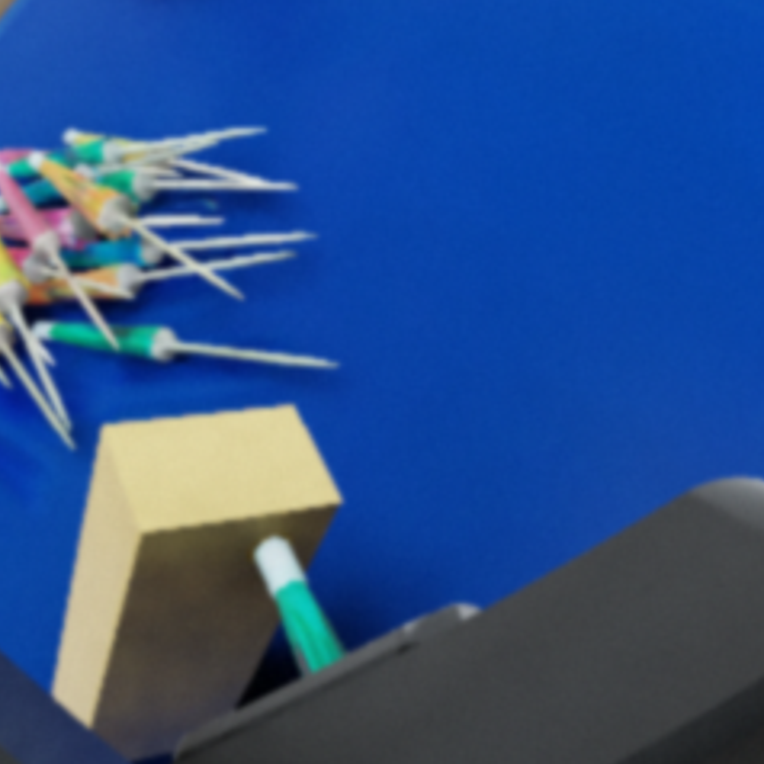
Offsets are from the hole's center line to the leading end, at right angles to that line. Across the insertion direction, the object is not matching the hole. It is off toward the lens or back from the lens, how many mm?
Toward the lens, 5 mm.
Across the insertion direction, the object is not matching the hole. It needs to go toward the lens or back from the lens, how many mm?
Back from the lens, 5 mm.
